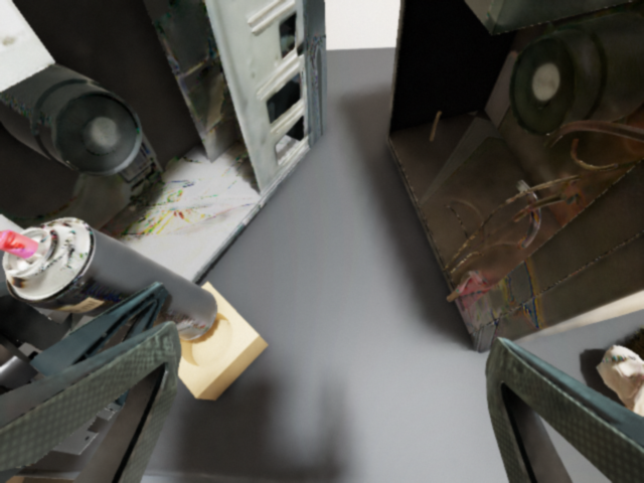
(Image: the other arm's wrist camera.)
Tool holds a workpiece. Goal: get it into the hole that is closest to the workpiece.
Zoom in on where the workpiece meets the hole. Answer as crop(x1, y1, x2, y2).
crop(20, 170, 290, 440)
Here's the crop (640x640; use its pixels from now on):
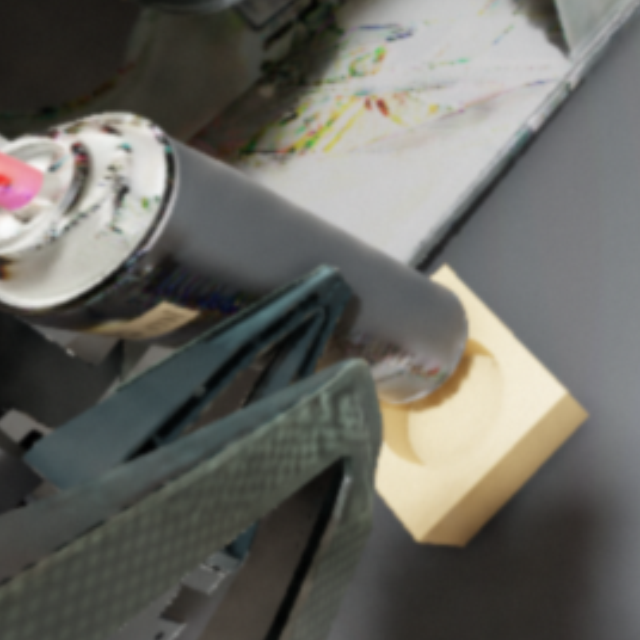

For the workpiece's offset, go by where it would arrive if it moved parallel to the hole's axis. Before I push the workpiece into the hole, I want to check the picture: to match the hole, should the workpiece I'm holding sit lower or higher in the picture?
lower

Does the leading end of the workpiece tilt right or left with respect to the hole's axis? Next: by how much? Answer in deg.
7° right

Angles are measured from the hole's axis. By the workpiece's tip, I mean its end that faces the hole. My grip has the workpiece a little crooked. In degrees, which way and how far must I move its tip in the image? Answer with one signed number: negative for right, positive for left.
7°

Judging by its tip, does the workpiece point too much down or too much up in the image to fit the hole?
up
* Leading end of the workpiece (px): (411, 340)
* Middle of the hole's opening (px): (440, 397)
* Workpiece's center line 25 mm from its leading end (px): (379, 328)
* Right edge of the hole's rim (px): (503, 397)
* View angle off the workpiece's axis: 32°
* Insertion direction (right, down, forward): [0.02, 0.47, 0.88]
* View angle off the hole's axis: 23°
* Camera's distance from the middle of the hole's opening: 35.7 cm

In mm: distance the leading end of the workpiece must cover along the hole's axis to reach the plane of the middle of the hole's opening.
Unclear at this size: roughly 0 to 12 mm. A closer look would help.
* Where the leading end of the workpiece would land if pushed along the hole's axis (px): (417, 344)
